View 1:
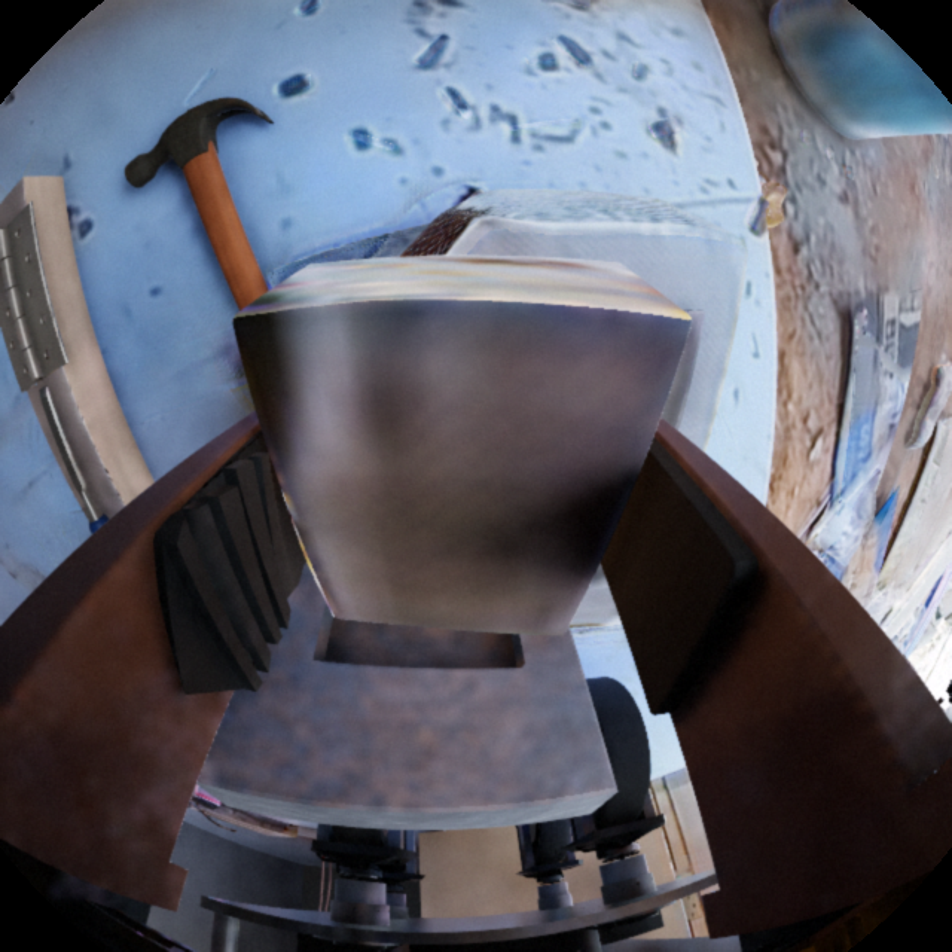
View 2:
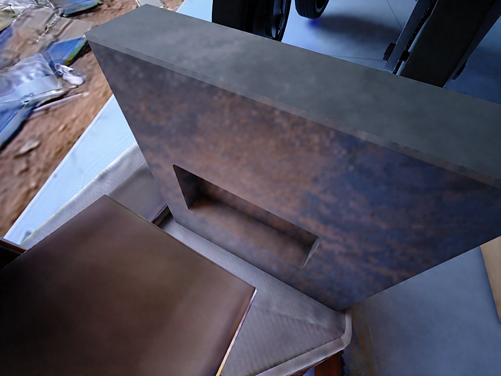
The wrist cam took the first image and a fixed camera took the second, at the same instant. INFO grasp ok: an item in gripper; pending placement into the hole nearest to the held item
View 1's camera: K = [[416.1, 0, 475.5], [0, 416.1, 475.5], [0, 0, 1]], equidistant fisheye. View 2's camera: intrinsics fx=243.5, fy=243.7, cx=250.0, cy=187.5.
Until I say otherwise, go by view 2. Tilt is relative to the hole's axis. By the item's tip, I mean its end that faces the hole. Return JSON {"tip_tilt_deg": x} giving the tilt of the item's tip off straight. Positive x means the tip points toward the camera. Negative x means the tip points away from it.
{"tip_tilt_deg": -11}
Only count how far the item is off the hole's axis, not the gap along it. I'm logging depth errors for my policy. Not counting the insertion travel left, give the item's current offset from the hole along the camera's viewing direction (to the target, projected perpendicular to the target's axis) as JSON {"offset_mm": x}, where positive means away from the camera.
{"offset_mm": -4.6}
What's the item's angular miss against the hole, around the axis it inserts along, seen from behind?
4 degrees clockwise
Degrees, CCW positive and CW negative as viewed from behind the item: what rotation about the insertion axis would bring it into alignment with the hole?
4°
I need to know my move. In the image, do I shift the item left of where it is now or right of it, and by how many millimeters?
Right of it, 10.3 mm
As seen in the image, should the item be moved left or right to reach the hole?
Right
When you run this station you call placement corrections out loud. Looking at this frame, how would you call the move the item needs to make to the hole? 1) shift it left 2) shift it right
2
